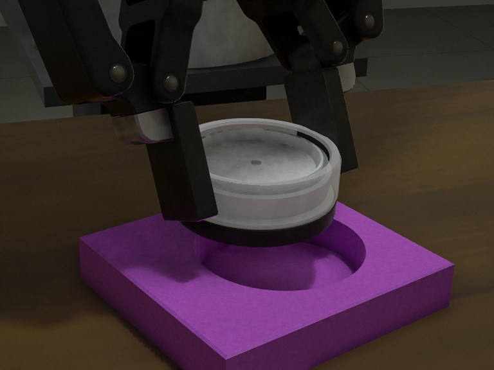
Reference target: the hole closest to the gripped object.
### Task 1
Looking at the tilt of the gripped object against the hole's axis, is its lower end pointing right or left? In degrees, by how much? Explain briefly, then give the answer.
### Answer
Lower end at (253, 208)
20 mm back along its center line: (256, 156)
If it were straight, that would be at (254, 156)
The difference has a component of 1.2 px right
At about 2.88 px/mm, that's 1.2 / 2.88 = 0.4 mm
Its back end leans asin(0.4 / 20) = 1° that way, so its lower end points left
Final answer: Left, 1°

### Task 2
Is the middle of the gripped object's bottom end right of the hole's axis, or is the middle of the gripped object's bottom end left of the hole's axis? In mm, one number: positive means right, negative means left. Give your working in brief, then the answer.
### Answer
Lower end at (253, 208), hole at (279, 245)
Gap along the axis ≈ 11.5 mm
Pushed straight in, it lands at (252, 236)
Its miss has a component of 27.5 px left
Scale that way ≈ 2.79 px/mm
Offset = 27.5 / 2.79 = 9.9 mm
Final answer: -9.9

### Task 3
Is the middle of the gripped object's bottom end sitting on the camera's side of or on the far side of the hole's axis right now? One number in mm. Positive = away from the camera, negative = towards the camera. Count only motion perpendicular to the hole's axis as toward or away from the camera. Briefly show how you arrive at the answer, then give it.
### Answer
Lower end at (253, 208), hole at (279, 245)
Gap along the axis ≈ 11.5 mm
Pushed straight in, it lands at (252, 236)
Its miss has a component of 8.2 px away from the camera
Scale that way ≈ 1.32 px/mm
Offset = 8.2 / 1.32 = 6.2 mm
Final answer: 6.2

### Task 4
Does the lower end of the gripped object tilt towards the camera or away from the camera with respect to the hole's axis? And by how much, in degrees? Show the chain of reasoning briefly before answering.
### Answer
If it were straight, the gripped object would be seen about 64° from end-on
It's seen about 63° from end-on
Its back end leans 64 - 63 = 1° towards the camera, so its lower end points away from the camera
Final answer: Away, 1°
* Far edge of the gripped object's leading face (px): (255, 173)
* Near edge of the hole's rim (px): (279, 290)
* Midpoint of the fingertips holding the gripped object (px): (265, 205)
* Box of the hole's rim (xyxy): [193, 207, 365, 290]
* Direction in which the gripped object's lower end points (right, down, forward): [-0.04, 0.90, 0.44]
